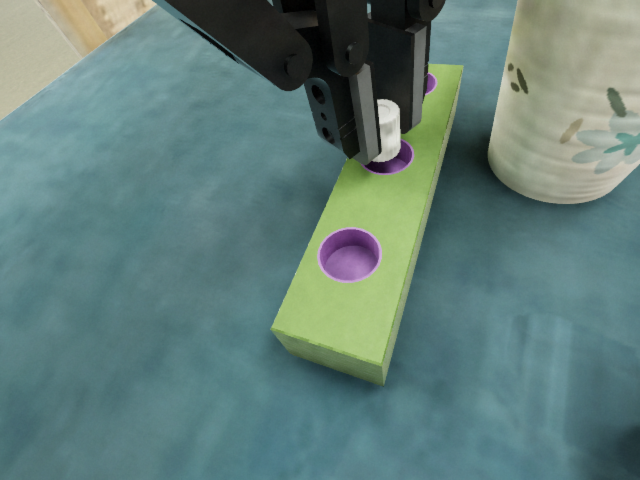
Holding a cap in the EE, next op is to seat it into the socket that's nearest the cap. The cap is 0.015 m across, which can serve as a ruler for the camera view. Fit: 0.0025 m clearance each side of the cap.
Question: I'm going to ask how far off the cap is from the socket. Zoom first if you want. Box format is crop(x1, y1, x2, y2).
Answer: crop(330, 90, 430, 190)
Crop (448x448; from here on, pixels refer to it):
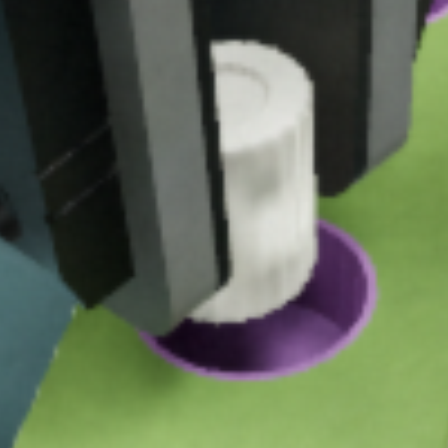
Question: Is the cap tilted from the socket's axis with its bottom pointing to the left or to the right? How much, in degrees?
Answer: 0 degrees
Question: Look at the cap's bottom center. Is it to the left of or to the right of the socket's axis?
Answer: Left
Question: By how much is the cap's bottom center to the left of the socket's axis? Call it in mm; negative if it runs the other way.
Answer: 2.0
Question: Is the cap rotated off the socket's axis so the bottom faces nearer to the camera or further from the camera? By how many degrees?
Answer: 1 degree further
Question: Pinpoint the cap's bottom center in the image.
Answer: (228, 263)
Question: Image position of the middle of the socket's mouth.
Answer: (251, 291)
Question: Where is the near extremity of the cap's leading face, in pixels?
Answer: (229, 325)
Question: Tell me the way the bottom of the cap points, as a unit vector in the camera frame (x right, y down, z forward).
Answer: [0.17, 0.53, 0.83]
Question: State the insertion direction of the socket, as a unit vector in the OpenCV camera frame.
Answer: [0.16, 0.55, 0.82]
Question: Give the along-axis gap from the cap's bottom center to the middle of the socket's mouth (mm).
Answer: 2.6
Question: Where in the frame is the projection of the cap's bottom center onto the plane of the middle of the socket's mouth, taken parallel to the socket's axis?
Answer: (229, 285)
